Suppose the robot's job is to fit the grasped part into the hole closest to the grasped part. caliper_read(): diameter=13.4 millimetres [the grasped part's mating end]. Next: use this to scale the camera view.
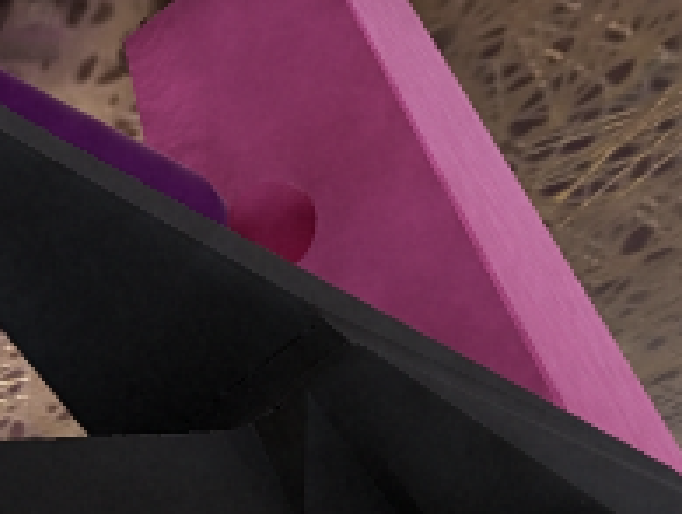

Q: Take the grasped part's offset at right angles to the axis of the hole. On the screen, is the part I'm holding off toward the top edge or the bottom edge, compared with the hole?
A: bottom
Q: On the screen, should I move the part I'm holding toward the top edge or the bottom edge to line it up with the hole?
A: top
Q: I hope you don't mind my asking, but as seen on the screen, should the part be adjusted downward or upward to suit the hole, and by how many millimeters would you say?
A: Upward, 4.7 mm
